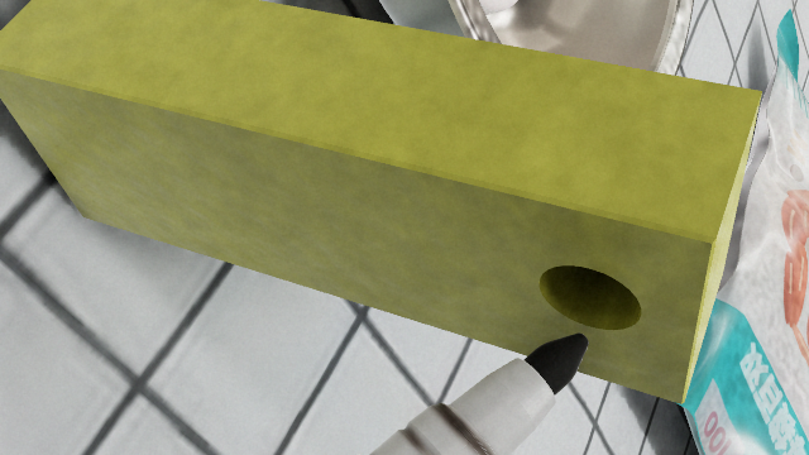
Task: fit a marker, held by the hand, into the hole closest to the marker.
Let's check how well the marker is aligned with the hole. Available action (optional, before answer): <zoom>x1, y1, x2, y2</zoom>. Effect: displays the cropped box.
<zoom>410, 135, 730, 455</zoom>
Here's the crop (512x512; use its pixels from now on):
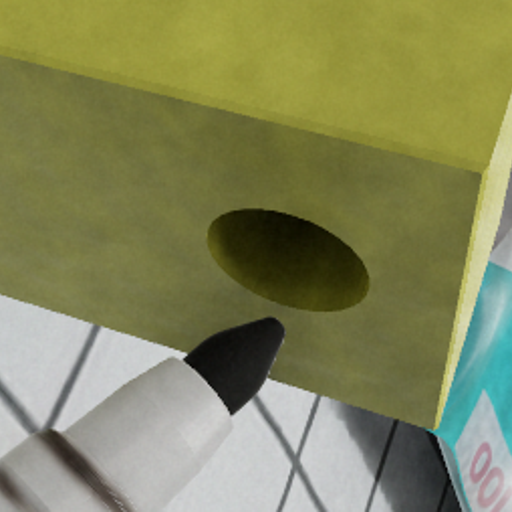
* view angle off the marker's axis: 73°
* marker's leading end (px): x=279, y=323
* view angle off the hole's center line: 59°
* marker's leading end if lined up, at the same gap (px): x=270, y=304
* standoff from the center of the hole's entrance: 4 mm
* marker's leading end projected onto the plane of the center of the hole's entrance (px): x=295, y=281
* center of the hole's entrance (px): x=286, y=261
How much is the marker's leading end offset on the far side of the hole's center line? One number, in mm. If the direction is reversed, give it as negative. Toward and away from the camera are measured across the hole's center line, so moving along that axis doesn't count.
2
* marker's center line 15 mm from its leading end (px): x=129, y=455
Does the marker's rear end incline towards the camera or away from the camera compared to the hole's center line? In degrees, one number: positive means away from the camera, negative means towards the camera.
10
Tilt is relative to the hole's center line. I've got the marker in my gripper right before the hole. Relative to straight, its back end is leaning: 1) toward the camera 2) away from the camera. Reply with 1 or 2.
2
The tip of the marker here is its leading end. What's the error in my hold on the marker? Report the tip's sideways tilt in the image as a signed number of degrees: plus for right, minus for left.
26°
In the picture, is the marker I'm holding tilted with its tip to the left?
No
